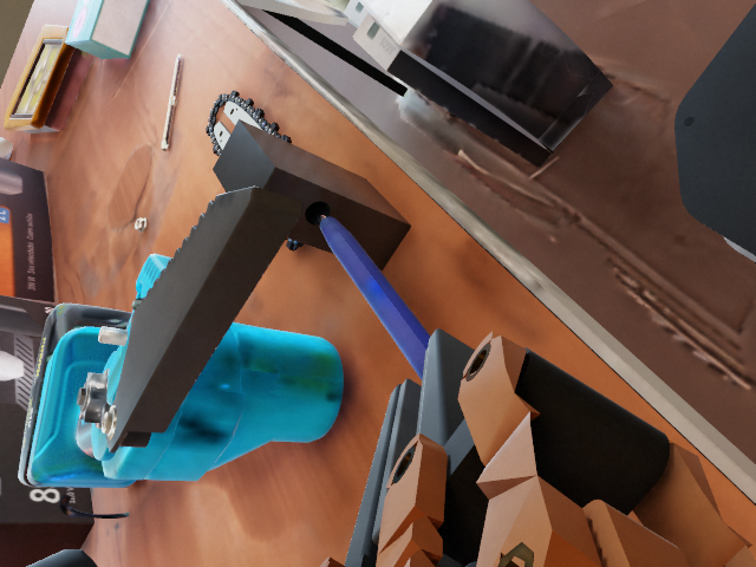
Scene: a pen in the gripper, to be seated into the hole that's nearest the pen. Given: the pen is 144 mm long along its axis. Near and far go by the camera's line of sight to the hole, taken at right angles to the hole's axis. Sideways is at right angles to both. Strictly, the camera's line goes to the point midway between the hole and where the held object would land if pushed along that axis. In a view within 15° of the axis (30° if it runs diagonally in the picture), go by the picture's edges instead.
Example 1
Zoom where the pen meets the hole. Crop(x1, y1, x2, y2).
crop(230, 170, 350, 290)
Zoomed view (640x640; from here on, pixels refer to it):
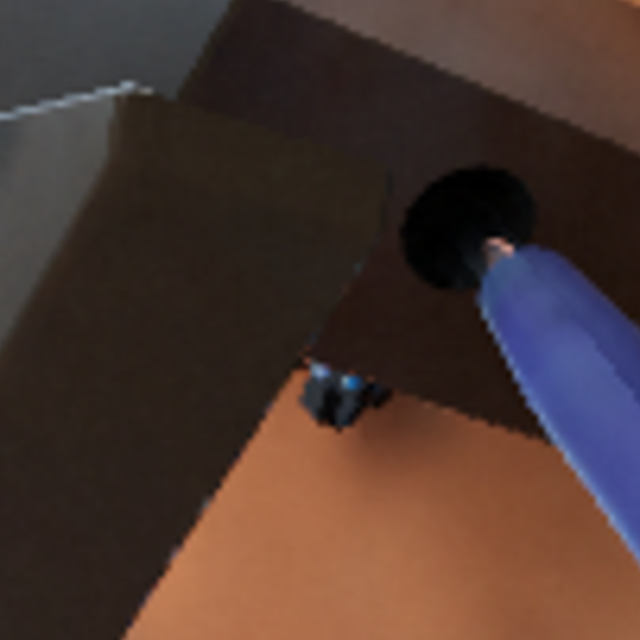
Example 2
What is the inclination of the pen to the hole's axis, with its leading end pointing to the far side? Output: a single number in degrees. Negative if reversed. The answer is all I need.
5.7
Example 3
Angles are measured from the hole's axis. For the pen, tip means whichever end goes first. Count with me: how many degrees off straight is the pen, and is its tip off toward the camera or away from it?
5.7 degrees, away from the camera.
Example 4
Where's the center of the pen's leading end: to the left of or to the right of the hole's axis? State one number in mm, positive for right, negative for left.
0.5
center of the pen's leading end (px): (490, 245)
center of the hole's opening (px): (469, 228)
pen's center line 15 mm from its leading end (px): (562, 333)
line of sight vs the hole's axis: 36.9 degrees
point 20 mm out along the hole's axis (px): (576, 365)
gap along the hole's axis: 3.5 mm
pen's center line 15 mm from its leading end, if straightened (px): (571, 348)
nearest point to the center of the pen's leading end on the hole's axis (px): (487, 251)
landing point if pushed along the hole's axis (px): (472, 222)
